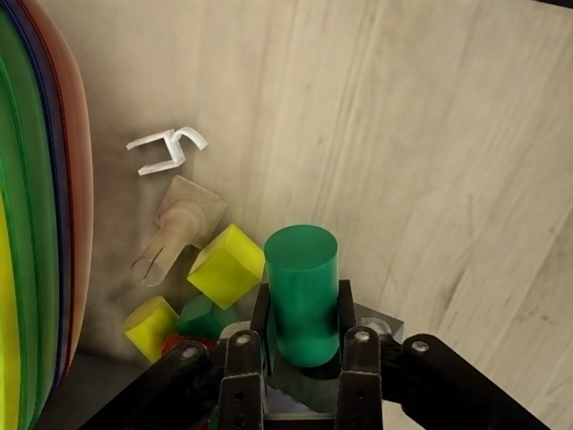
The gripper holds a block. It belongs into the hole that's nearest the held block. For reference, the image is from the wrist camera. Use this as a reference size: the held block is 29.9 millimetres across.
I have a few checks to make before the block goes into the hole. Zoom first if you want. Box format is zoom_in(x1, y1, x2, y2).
zoom_in(190, 150, 420, 380)
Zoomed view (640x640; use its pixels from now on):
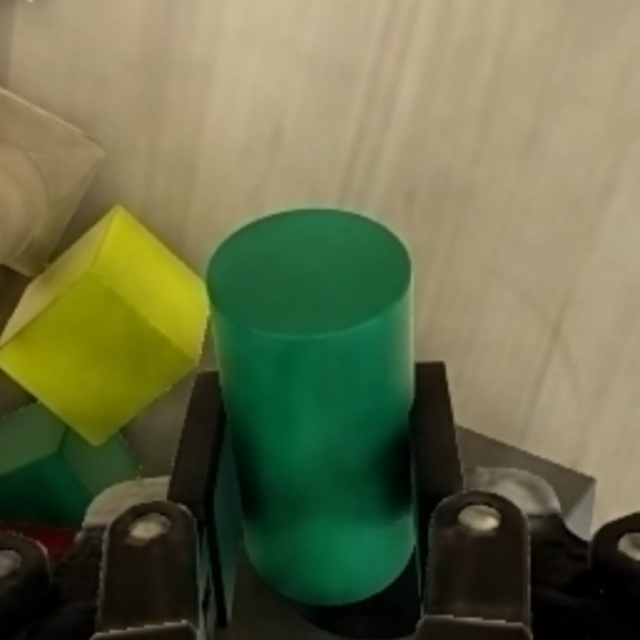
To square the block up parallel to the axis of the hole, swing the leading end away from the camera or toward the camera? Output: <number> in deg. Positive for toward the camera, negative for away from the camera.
10.6
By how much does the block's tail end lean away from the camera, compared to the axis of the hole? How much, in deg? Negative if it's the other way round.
-10.6
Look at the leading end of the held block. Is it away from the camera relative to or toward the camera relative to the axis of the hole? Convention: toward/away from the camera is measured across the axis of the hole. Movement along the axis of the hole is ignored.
Away
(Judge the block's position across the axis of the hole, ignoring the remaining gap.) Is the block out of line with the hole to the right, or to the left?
left
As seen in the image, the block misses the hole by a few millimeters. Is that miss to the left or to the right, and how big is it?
To the left, 6.6 mm
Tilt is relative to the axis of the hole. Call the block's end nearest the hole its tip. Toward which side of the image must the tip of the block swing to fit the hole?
Left
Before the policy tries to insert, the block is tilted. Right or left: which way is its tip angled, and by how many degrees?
Right, 2.6 degrees
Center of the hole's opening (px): [367, 567]
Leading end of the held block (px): [329, 531]
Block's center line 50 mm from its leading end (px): [311, 315]
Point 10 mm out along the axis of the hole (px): [368, 522]
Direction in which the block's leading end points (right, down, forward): [0.09, 0.83, 0.56]
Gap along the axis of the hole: 4.4 mm
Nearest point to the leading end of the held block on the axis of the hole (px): [368, 548]
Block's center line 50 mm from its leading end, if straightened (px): [328, 280]
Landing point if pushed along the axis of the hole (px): [329, 550]
